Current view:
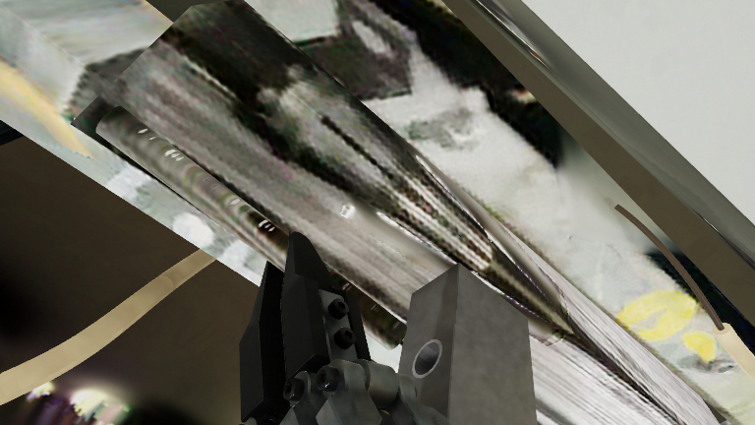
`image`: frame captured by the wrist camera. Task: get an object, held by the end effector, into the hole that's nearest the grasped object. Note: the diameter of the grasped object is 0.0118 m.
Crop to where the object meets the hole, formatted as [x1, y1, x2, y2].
[330, 290, 460, 420]
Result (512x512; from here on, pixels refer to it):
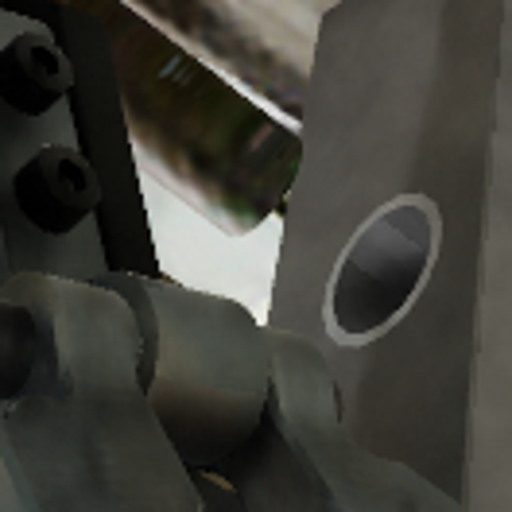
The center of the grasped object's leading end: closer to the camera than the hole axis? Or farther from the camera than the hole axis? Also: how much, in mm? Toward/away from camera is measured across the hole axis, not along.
Closer, 3 mm
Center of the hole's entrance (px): (381,268)
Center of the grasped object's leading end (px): (262,185)
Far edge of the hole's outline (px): (351,247)
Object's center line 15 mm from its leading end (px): (147,98)
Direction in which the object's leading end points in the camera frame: [0.76, 0.62, 0.20]
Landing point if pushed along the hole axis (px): (393,279)
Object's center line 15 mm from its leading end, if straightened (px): (147,102)
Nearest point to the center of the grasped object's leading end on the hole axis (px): (251,175)
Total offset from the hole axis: 3 mm
